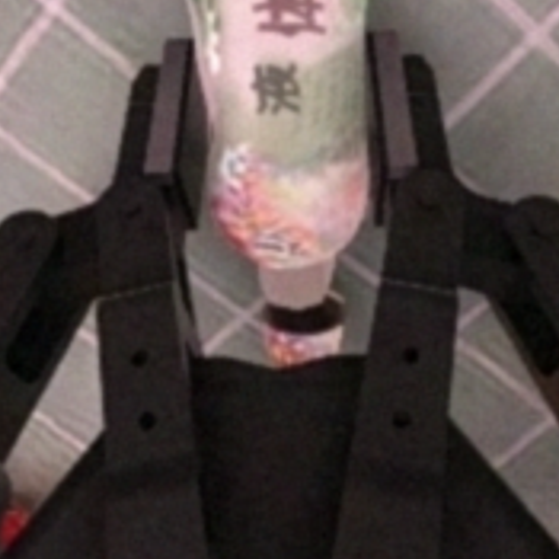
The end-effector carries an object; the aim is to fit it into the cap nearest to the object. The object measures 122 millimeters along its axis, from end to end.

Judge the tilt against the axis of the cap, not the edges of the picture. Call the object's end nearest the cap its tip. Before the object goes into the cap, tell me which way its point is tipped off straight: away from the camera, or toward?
Away
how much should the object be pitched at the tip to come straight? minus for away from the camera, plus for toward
+4°
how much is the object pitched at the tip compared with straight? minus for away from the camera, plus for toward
-4°
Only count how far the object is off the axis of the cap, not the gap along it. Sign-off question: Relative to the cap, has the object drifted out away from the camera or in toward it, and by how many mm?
In toward the camera, 9 mm
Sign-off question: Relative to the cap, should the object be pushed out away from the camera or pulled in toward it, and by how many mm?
Out away from the camera, 9 mm
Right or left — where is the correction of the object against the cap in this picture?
Right
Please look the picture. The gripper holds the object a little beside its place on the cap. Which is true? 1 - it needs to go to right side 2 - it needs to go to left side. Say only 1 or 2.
1
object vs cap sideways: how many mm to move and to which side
1 mm, right
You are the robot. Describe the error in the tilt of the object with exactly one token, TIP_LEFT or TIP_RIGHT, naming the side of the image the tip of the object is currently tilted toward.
TIP_RIGHT
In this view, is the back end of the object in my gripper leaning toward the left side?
Yes
